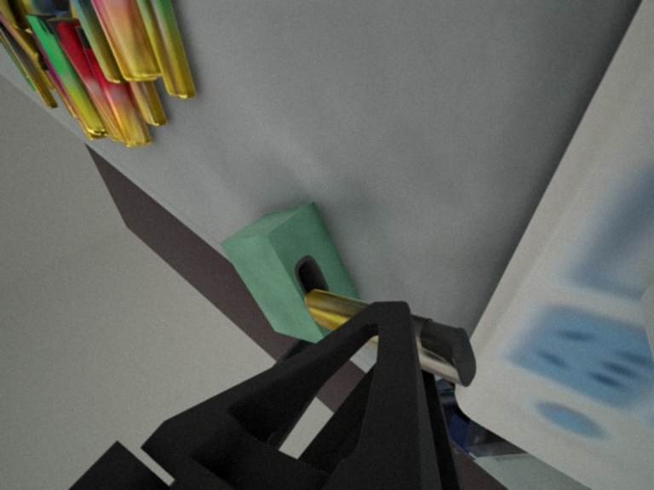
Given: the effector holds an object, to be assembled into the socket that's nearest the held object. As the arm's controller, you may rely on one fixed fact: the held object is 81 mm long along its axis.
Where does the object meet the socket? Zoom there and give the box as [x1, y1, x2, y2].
[250, 220, 390, 360]
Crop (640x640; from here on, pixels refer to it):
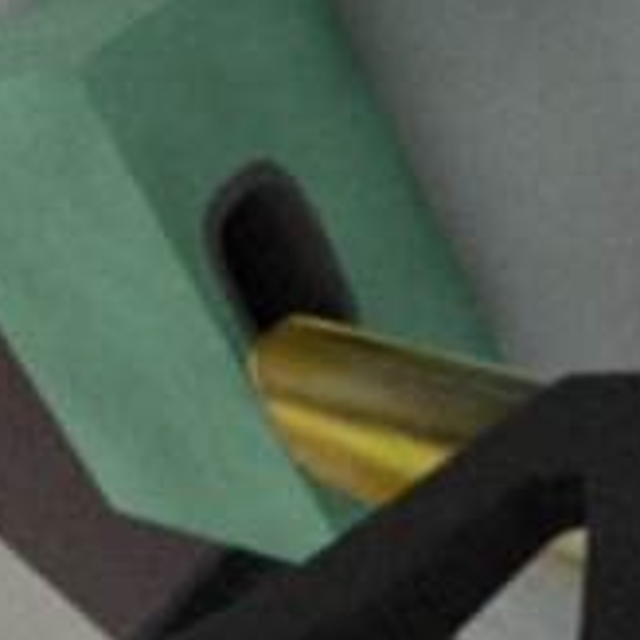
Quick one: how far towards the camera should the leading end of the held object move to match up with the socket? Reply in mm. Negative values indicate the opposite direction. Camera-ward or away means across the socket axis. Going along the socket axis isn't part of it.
-2
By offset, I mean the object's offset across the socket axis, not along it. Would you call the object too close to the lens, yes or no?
Yes
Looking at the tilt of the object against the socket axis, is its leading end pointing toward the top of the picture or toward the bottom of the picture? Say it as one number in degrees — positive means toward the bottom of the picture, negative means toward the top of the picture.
-5.7
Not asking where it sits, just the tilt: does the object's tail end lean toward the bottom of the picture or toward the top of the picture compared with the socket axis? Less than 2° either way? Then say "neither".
down
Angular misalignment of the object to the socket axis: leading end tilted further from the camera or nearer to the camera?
further
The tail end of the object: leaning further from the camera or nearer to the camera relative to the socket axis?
nearer
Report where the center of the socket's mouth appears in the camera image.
[285, 279]
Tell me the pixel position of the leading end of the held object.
[298, 395]
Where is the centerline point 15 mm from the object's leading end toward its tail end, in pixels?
[376, 422]
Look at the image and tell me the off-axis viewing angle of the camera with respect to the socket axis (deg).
41.5
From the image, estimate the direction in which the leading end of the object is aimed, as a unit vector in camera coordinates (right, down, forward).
[-0.60, -0.01, 0.80]
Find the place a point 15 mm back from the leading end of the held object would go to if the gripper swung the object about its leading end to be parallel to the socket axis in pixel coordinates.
[390, 408]
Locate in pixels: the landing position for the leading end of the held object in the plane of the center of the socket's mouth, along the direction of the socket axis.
[261, 389]
